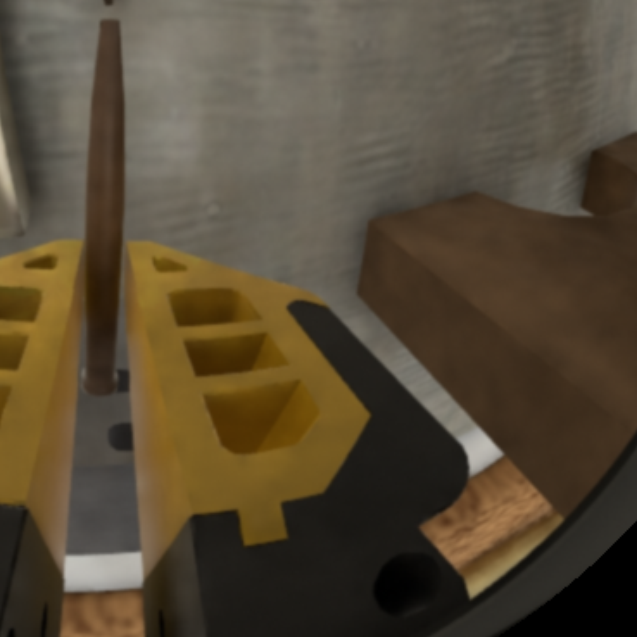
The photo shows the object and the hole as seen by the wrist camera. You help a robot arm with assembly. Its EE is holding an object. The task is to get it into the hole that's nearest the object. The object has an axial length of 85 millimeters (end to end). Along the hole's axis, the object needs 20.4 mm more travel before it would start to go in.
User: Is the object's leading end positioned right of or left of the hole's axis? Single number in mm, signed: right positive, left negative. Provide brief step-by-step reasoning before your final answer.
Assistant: Leading end at (99,384), hole at (128,436)
Gap along the axis ≈ 20.4 mm
Pushed straight in, it lands at (98,436)
Its miss has a component of 29.5 px left
Scale that way ≈ 4.01 px/mm
Offset = 29.5 / 4.01 = 7.4 mm
Answer: -7.4
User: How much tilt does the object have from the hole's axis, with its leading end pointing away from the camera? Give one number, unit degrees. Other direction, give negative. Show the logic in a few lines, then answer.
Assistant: If it were straight, the object would be seen about 45° from end-on
It's seen about 35° from end-on
Its rear end leans 45 - 35 = 10° towards the camera, so its leading end points away from the camera
Answer: 10
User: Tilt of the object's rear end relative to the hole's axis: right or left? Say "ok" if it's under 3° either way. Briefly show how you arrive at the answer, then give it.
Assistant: Leading end at (99,384)
50 mm back along its center line: (104,219)
If it were straight, that would be at (102,195)
The difference has a component of 3.6 px right
At about 5.56 px/mm, that's 3.6 / 5.56 = 0.6 mm
Its rear end leans asin(0.6 / 50) = 1° that way, so its leading end points left
Answer: ok
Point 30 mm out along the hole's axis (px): (133,355)
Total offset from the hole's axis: 7.4 mm
